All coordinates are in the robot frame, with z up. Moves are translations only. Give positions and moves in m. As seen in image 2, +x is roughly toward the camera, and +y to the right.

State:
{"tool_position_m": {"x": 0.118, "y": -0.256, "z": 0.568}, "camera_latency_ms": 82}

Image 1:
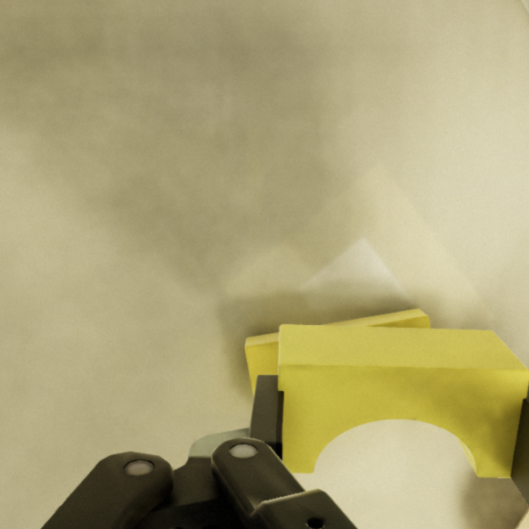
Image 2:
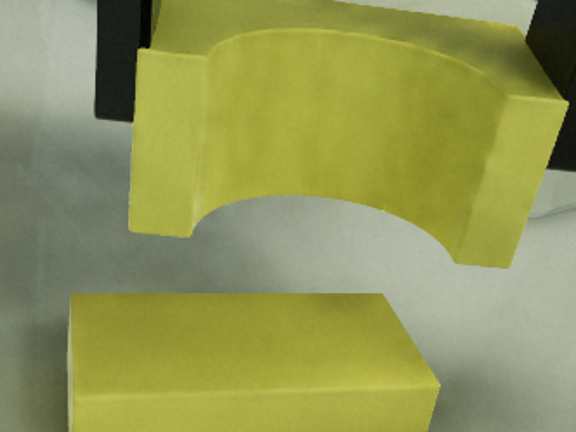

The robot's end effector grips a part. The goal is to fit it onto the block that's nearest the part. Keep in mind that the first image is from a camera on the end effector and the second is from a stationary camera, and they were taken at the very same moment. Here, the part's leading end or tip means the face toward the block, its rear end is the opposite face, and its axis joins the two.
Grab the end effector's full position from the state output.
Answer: {"x": 0.118, "y": -0.256, "z": 0.568}
